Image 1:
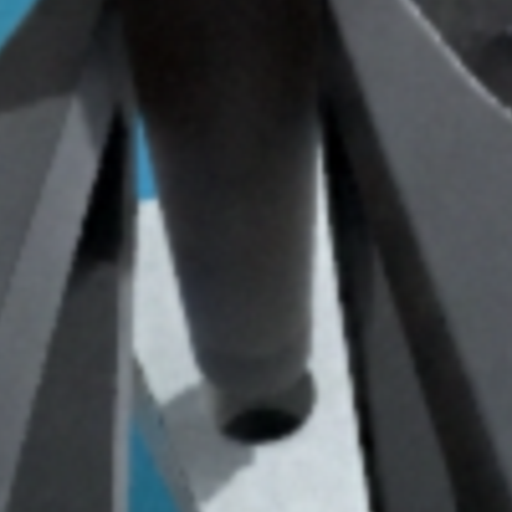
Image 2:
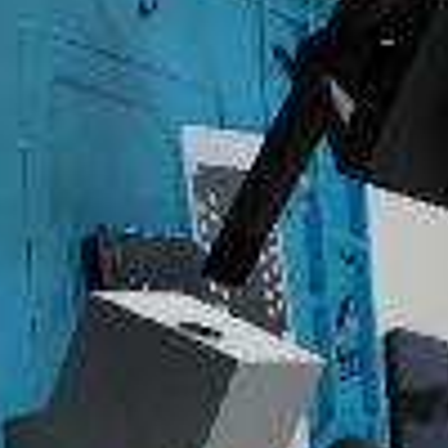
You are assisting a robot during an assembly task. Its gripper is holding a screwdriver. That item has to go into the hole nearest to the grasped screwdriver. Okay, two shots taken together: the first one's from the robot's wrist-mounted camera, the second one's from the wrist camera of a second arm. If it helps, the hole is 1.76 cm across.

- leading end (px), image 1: (252, 347)
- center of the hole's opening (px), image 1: (257, 393)
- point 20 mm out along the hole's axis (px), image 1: (251, 341)
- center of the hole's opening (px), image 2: (201, 329)
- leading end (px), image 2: (222, 279)
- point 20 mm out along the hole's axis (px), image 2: (222, 277)
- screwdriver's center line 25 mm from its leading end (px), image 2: (253, 215)
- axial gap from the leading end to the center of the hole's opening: 19.1 mm
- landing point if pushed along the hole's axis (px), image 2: (201, 329)
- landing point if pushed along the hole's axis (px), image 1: (258, 395)
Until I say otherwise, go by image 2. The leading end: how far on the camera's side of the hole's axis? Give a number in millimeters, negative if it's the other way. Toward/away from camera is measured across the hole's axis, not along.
0.3
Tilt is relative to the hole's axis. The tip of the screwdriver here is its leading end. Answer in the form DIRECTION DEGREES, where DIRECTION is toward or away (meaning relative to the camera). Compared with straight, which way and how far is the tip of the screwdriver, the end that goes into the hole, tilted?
away 3
